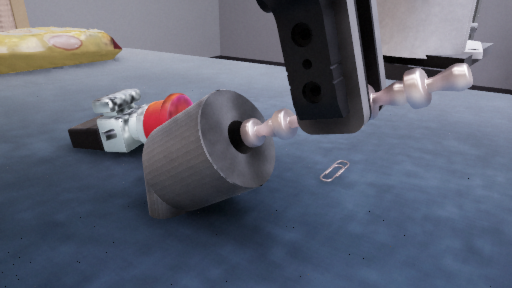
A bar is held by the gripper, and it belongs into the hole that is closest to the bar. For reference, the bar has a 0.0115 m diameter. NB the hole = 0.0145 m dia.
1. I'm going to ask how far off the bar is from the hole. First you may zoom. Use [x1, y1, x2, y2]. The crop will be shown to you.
[190, 80, 290, 180]
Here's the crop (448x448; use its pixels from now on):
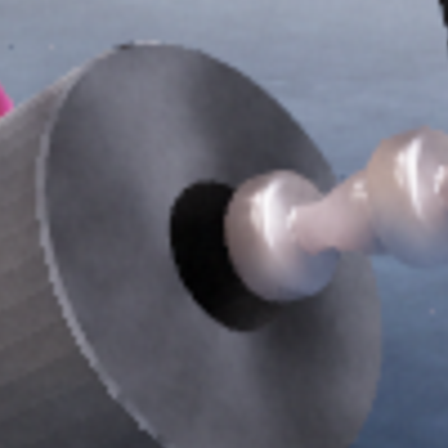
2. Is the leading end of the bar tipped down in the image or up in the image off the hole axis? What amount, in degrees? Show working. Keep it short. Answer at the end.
Leading end at (264, 241)
10 mm back along its center line: (350, 218)
If it were straight, that would be at (347, 200)
The difference has a component of 17.2 px down in the image
At about 11.63 px/mm, that's 17.2 / 11.63 = 1.5 mm
Its back end leans asin(1.5 / 10) = 9° that way, so its leading end points up in the image
Answer: up, 9°
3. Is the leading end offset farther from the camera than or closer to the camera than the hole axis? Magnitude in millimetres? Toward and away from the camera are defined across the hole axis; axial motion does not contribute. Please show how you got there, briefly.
Leading end at (264, 241), hole at (229, 256)
Gap along the axis ≈ 2.3 mm
Pushed straight in, it lands at (247, 250)
Its miss has a component of 18.6 px farther from the camera
Scale that way ≈ 6.98 px/mm
Offset = 18.6 / 6.98 = 2.7 mm
Answer: farther, 2.7 mm
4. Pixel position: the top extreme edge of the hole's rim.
(193, 183)
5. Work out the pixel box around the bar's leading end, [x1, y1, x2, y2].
[220, 179, 306, 303]
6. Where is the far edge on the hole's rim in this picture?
(273, 234)
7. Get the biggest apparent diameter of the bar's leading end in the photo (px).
127 px
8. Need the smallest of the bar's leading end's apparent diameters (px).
82 px
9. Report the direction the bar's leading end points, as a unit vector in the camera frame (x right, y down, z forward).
[-0.75, 0.18, 0.64]
